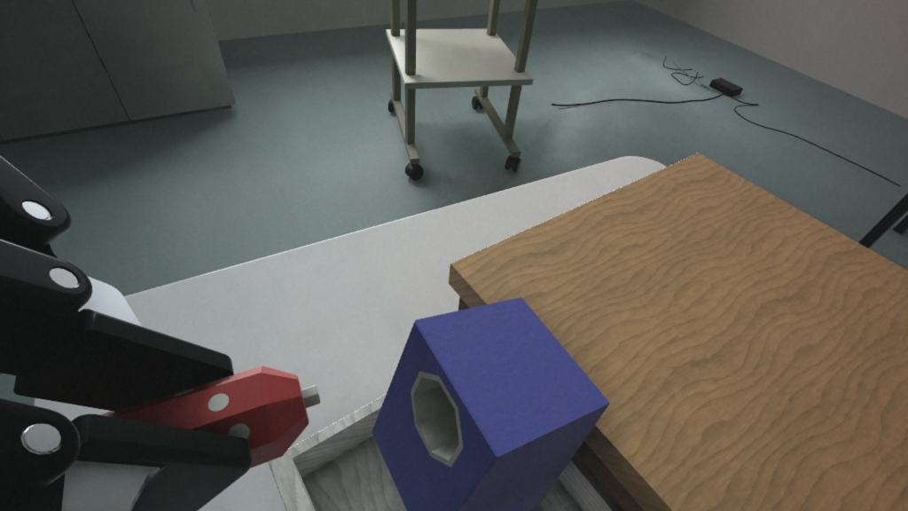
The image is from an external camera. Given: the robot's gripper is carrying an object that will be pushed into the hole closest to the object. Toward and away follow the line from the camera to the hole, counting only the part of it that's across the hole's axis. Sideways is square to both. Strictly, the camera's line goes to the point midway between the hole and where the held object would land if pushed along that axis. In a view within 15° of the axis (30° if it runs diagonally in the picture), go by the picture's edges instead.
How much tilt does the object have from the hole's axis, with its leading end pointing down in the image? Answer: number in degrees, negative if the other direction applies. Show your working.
Leading end at (318, 393)
20 mm back along its center line: (238, 420)
If it were straight, that would be at (238, 416)
The difference has a component of 2.7 px down in the image
At about 4.11 px/mm, that's 2.7 / 4.11 = 0.7 mm
Its back end leans asin(0.7 / 20) = 2° that way, so its leading end points up in the image
=> -2
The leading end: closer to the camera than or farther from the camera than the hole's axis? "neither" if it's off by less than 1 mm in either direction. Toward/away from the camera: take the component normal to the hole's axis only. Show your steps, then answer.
Leading end at (318, 393), hole at (434, 417)
Gap along the axis ≈ 30.4 mm
Pushed straight in, it lands at (415, 366)
Its miss has a component of 5.0 px farther from the camera
Scale that way ≈ 1.57 px/mm
Offset = 5.0 / 1.57 = 3.2 mm
=> farther
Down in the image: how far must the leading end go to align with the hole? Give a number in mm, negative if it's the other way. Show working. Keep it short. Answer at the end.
Leading end at (318, 393), hole at (434, 417)
Gap along the axis ≈ 30.4 mm
Pushed straight in, it lands at (415, 366)
Its miss has a component of 54.7 px up in the image
Scale that way ≈ 3.42 px/mm
Offset = 54.7 / 3.42 = 16.0 mm
=> 16.0
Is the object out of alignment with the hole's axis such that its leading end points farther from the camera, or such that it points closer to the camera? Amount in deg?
16° closer
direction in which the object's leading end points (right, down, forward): [0.91, -0.23, 0.36]
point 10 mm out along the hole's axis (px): (405, 428)
